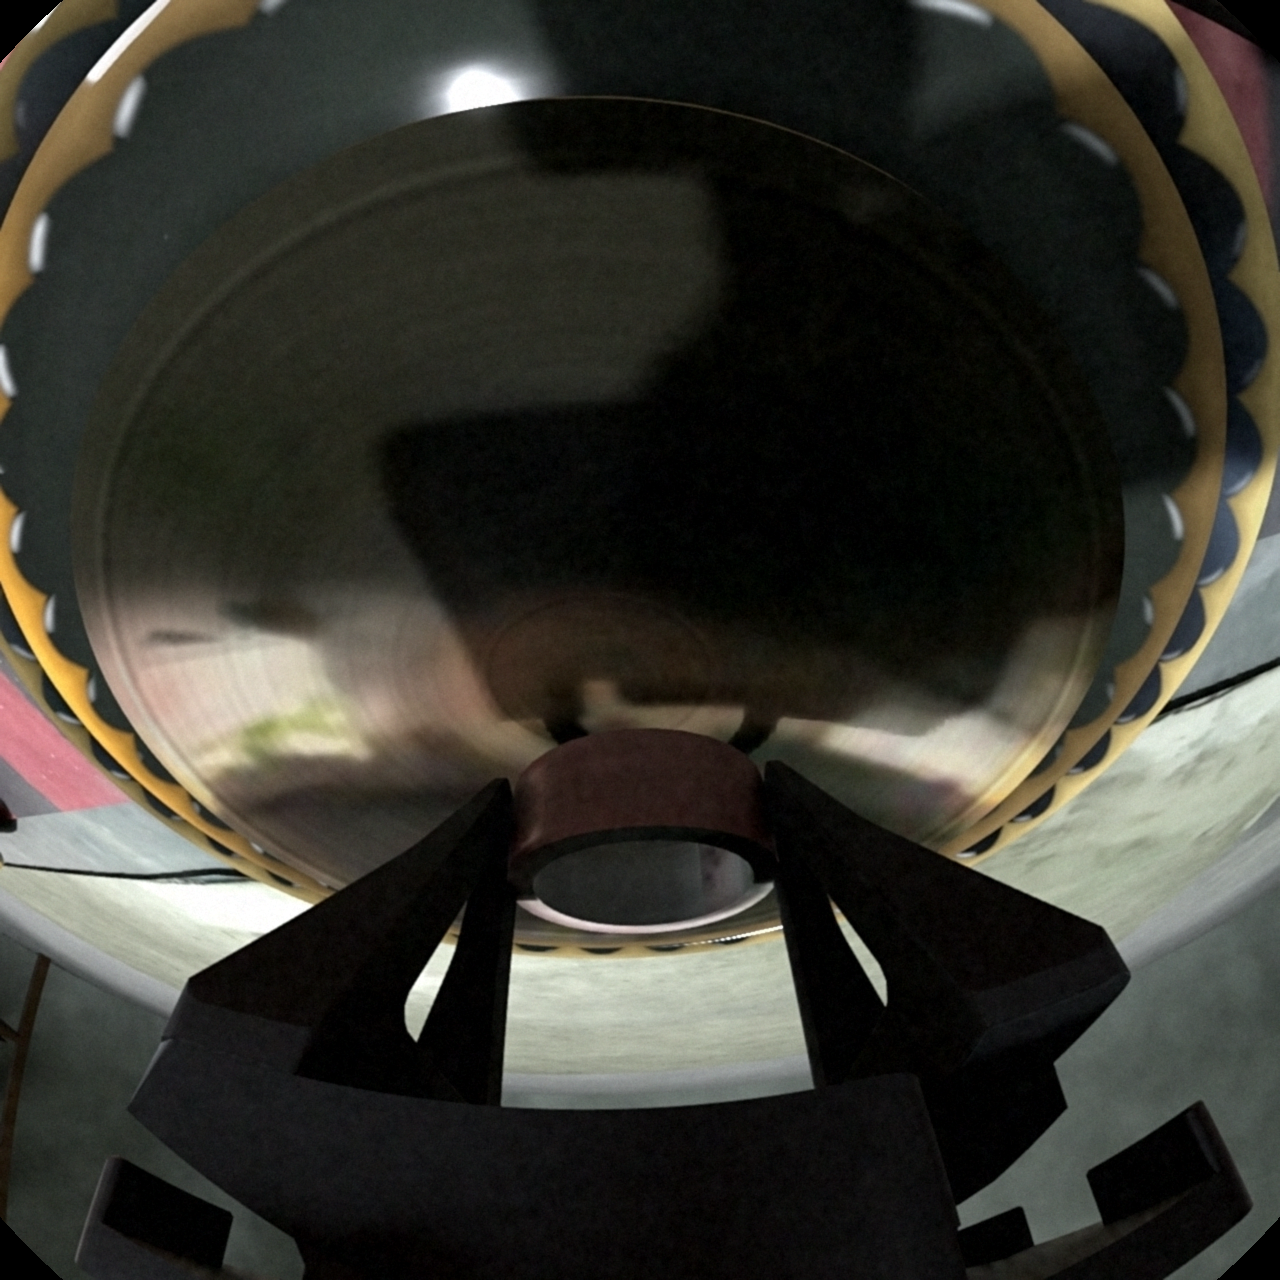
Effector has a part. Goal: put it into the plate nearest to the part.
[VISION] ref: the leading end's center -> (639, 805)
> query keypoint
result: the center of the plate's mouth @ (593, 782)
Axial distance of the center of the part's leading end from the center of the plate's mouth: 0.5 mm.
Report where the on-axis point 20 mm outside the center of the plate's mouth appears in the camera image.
(592, 874)
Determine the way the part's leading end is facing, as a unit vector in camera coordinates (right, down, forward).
[-0.04, -0.68, 0.73]
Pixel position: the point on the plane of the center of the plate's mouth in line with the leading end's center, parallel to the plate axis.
(639, 802)
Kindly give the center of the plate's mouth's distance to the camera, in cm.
11.8 cm
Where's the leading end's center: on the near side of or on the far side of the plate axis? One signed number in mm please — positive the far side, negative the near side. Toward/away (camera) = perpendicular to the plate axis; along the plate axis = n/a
8
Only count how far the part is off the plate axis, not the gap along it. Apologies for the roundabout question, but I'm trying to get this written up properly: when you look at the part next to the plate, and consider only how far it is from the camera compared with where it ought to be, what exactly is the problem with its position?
It's too far from the camera
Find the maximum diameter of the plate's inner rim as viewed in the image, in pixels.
987
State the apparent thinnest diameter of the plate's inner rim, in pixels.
754
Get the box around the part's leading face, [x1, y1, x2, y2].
[514, 728, 763, 859]
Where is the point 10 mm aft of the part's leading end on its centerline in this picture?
(641, 847)
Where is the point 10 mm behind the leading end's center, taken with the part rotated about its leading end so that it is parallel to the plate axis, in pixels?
(641, 847)
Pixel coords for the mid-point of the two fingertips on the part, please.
(638, 794)
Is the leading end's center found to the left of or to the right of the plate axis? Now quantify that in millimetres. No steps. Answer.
9 mm right
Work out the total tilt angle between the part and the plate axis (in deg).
1
